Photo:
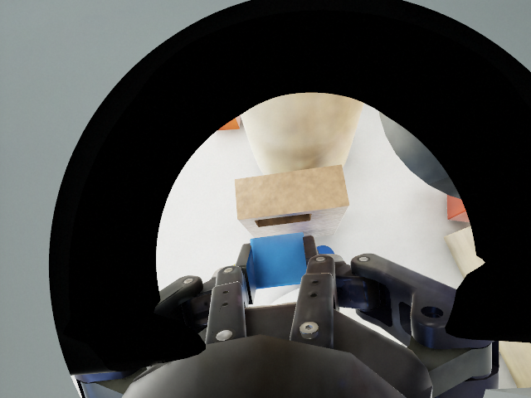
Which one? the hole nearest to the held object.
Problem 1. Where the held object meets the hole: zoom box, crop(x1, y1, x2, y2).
crop(190, 160, 350, 320)
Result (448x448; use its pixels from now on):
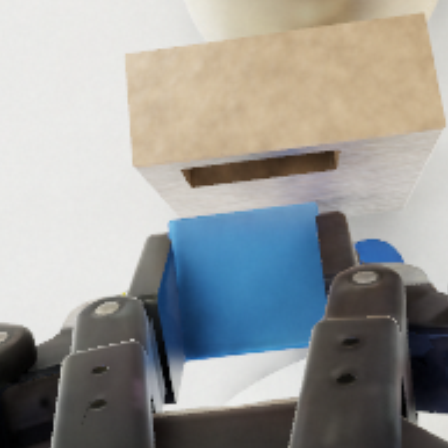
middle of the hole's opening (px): [261, 169]
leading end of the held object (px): [241, 215]
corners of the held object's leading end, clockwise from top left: [165, 217], [317, 200], [310, 213], [171, 229]
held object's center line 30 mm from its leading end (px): [258, 353]
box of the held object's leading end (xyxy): [165, 200, 317, 229]
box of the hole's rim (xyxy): [178, 148, 340, 188]
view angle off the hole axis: 77 deg
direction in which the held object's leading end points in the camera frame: [-0.11, -0.95, 0.29]
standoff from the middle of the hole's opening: 11.9 mm
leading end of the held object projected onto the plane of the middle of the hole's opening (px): [235, 164]

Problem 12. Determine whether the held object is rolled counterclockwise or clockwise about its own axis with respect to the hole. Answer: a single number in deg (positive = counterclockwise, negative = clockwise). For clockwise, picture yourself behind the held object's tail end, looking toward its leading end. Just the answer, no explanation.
-5

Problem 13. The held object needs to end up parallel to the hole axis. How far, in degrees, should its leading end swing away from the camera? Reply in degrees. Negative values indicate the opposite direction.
1

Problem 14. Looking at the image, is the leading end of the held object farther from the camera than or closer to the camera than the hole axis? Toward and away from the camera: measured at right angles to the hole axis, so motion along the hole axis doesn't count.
closer

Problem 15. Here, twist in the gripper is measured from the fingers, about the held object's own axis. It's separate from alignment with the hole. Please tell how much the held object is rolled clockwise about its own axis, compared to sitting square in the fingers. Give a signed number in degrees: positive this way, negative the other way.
6
